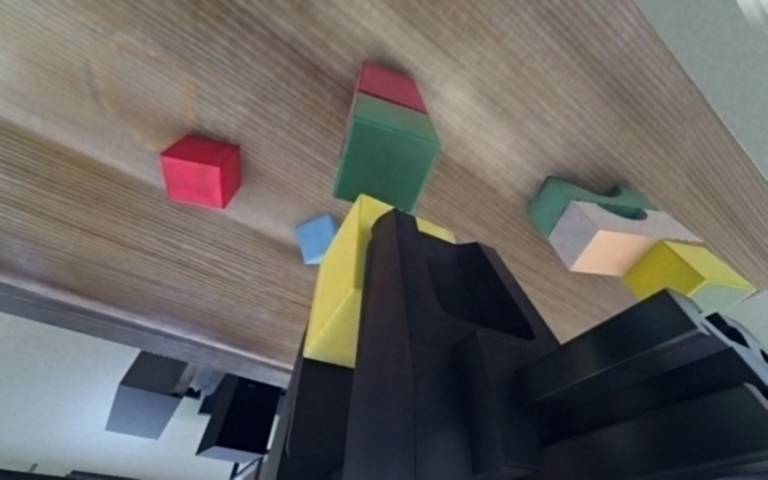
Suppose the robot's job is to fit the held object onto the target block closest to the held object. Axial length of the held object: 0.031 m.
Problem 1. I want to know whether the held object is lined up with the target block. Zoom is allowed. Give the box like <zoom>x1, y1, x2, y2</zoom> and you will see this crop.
<zoom>230, 50, 510, 330</zoom>
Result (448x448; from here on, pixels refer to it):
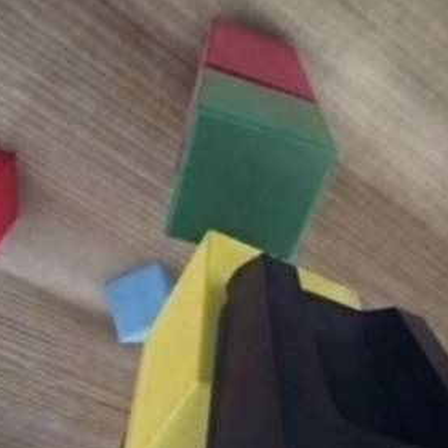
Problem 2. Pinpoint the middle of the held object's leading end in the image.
(246, 315)
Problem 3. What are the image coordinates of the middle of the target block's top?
(246, 197)
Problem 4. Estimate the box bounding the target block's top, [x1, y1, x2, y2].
[162, 104, 341, 270]
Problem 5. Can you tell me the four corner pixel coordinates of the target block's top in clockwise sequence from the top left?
(194, 104), (341, 151), (288, 270), (162, 238)
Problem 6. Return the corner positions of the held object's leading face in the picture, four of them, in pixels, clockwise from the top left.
(208, 226), (358, 291), (274, 381), (144, 338)
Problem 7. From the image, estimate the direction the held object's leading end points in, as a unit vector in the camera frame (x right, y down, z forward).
[-0.01, -0.68, 0.73]
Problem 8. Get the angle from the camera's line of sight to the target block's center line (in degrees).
26.6 degrees
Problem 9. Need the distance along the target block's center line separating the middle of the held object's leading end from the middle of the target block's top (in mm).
24 mm
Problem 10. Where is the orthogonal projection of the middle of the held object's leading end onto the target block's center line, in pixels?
(248, 262)
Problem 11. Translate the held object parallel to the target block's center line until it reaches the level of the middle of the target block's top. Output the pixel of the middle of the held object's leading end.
(245, 245)
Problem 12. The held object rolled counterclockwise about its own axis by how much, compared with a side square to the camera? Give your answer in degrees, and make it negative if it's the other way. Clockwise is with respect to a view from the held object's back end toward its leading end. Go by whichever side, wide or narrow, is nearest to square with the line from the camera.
-28.9
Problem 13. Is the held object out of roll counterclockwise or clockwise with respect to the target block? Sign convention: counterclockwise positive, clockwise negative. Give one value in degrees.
-10.7
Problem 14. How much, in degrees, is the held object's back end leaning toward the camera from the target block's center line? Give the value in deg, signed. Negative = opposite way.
-4.1
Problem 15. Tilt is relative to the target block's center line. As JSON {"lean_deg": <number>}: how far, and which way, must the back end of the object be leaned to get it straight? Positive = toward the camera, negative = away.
{"lean_deg": 4.1}
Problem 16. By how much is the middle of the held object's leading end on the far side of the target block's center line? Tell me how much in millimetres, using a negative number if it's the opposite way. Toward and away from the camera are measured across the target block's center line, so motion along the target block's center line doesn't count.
12
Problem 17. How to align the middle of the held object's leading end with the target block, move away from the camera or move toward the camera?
toward
